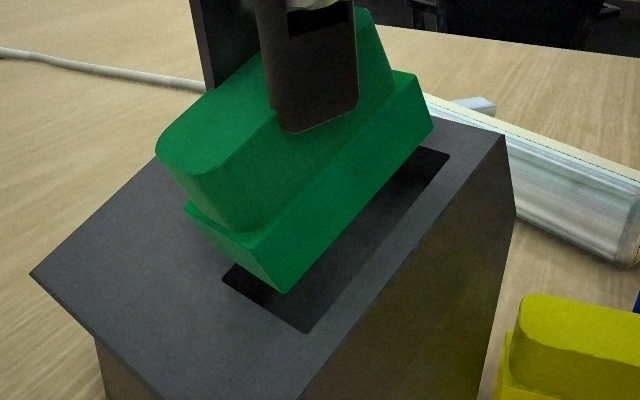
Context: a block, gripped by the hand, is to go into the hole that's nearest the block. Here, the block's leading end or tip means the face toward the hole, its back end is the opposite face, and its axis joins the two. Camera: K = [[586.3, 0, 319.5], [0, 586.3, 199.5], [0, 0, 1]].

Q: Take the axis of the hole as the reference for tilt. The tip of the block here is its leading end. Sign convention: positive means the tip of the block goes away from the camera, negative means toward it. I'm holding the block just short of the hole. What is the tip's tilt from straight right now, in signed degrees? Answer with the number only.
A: -2
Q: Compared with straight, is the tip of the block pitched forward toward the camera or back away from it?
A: The tip is pitched forward toward the camera.
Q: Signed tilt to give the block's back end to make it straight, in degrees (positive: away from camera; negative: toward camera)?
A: -2°
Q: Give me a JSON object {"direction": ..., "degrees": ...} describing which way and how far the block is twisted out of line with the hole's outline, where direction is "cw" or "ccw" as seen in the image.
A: {"direction": "cw", "degrees": 3}
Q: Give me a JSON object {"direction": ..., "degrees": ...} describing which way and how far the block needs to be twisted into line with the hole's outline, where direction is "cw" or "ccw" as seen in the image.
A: {"direction": "ccw", "degrees": 3}
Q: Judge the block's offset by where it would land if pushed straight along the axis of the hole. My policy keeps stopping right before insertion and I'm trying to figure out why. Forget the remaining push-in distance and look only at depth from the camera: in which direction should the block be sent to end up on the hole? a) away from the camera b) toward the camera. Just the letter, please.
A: b
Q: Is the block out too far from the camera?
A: Yes
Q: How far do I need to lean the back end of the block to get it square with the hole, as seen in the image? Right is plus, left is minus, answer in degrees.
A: 3°
